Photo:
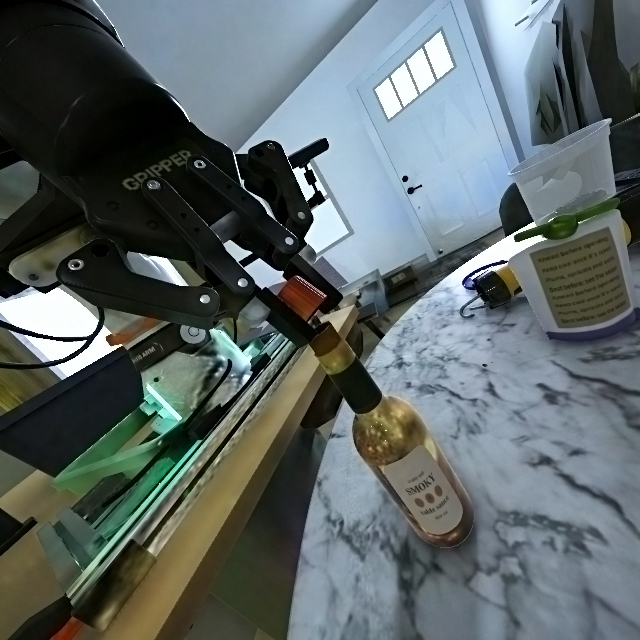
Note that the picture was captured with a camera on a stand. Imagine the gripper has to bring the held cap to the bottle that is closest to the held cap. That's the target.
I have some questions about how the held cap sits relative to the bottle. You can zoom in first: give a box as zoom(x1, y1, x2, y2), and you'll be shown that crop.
zoom(290, 260, 390, 360)
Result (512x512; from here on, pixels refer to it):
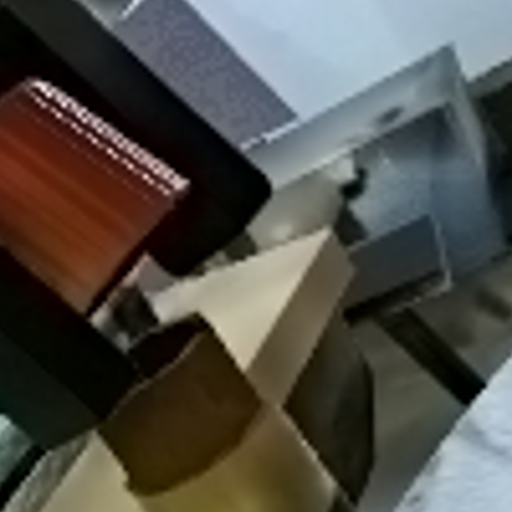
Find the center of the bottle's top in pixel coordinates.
(140, 361)
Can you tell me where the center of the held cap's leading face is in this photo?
(125, 268)
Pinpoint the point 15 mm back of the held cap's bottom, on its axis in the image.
(20, 183)
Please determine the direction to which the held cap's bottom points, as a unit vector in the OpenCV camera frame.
[0.78, 0.63, -0.03]
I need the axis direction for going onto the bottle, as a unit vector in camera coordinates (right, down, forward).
[0.54, 0.80, 0.26]
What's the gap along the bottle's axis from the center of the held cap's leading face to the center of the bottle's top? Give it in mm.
11.0 mm
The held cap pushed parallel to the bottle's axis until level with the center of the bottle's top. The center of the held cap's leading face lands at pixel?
(179, 347)
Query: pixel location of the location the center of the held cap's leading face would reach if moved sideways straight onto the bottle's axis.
(88, 285)
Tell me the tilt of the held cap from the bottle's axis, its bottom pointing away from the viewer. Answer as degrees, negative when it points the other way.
-17
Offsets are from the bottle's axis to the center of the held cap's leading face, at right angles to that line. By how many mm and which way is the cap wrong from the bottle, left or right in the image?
4.5 mm right
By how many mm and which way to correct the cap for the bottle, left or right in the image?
4.5 mm left
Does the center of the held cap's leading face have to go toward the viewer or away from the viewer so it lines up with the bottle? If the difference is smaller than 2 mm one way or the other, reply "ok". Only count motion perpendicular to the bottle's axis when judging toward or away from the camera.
Away
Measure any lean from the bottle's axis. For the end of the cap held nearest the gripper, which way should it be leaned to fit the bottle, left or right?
right
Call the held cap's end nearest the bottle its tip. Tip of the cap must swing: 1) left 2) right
1
